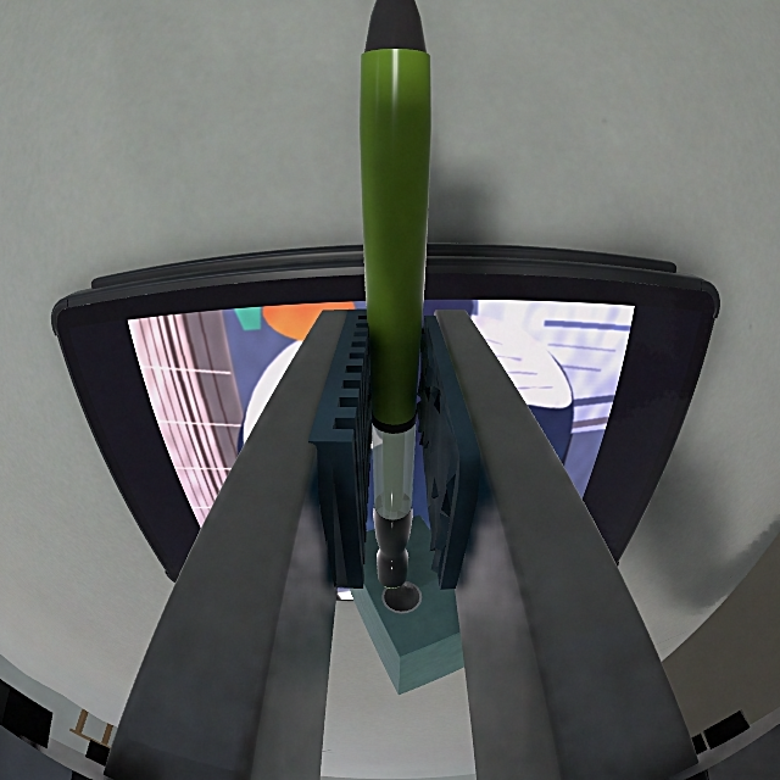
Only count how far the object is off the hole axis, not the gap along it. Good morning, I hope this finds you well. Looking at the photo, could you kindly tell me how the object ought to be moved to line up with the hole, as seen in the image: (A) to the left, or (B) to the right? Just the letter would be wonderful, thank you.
B
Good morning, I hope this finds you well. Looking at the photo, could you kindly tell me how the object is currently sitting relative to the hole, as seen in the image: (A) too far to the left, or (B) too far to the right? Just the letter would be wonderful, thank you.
A
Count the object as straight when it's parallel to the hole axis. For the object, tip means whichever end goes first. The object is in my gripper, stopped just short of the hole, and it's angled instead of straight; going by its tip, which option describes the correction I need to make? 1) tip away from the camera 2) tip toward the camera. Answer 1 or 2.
2
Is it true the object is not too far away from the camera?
No
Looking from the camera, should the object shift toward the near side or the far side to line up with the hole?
Near side
